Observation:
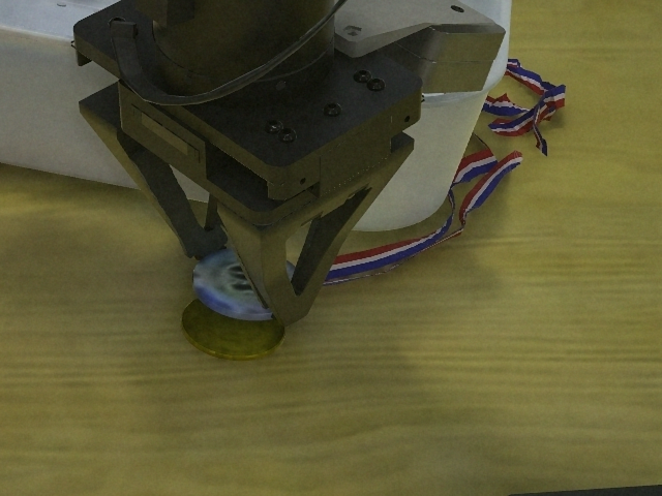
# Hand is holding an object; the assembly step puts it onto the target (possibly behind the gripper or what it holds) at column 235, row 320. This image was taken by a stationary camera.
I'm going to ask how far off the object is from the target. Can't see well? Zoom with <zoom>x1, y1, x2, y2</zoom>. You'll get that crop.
<zoom>160, 160, 370, 370</zoom>
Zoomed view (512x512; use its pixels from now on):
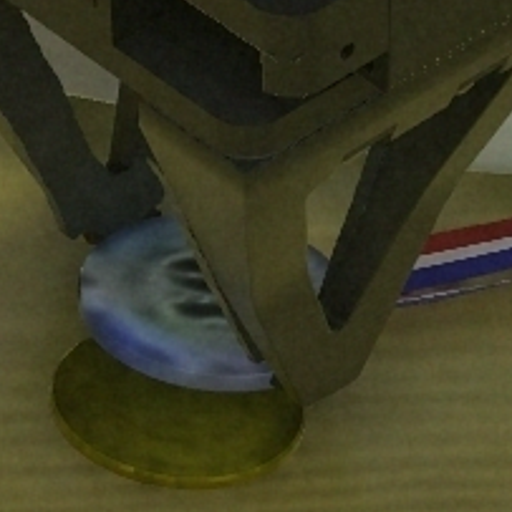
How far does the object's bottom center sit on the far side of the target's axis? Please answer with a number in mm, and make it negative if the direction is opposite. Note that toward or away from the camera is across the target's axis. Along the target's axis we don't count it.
19.2
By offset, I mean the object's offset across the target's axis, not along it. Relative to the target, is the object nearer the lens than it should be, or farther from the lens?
Farther
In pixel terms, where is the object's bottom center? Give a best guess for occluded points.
(213, 309)
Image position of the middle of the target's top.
(182, 392)
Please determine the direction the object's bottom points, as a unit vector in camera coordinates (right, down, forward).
[-0.13, 0.81, 0.57]
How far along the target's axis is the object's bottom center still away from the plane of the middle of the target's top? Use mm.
1.4 mm
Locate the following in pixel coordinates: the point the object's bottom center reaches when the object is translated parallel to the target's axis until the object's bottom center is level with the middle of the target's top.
(212, 316)
